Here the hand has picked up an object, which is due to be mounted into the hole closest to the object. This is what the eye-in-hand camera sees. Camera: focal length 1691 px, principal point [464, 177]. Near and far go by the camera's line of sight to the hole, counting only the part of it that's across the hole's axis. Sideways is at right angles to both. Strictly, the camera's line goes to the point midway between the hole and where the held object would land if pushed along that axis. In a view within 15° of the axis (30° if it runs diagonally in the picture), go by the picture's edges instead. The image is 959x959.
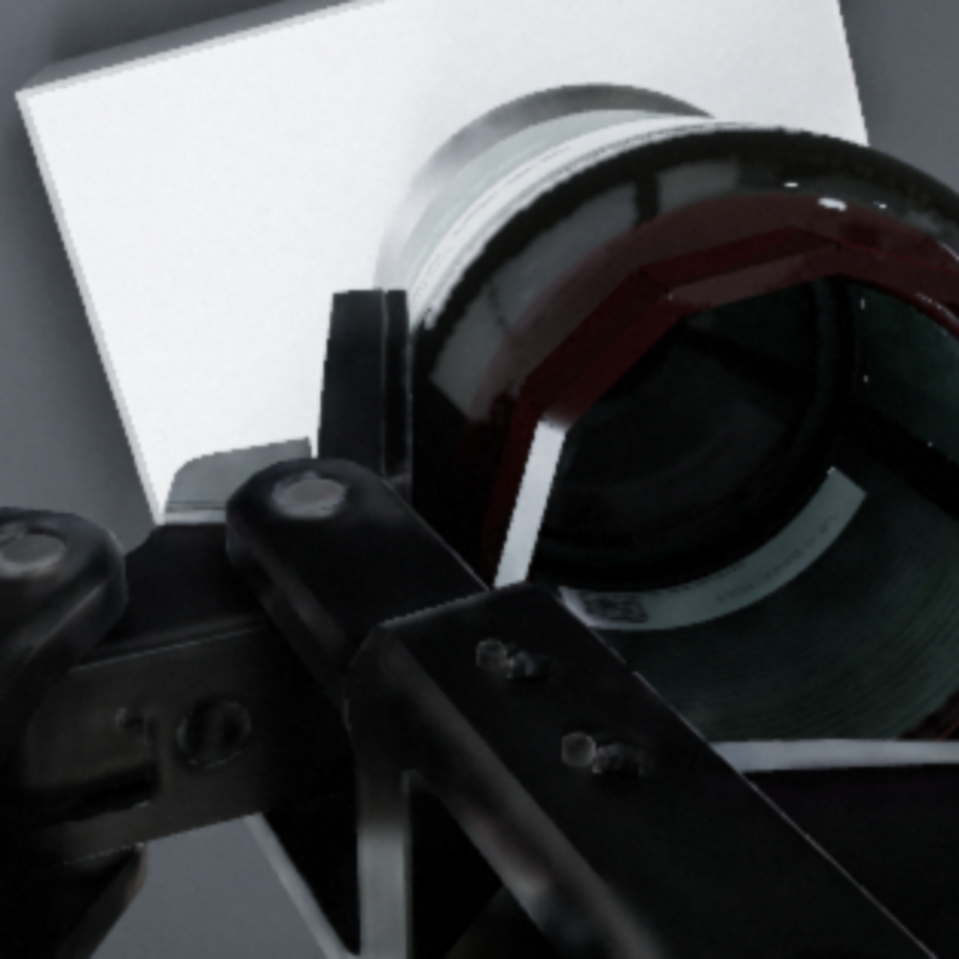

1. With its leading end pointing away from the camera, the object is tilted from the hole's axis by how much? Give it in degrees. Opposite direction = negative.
+8.3
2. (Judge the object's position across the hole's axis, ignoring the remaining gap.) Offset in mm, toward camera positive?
-1 mm
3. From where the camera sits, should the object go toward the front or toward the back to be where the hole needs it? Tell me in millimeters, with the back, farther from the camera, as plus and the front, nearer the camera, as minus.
-1 mm
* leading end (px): [612, 341]
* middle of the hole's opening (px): [591, 299]
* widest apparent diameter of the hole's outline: 438 px
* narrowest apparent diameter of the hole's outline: 415 px
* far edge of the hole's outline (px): [682, 481]
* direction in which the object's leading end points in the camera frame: [-0.05, -0.06, 1.00]
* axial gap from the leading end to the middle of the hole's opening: 18 mm
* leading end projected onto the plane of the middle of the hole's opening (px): [594, 304]
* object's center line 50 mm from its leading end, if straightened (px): [682, 480]
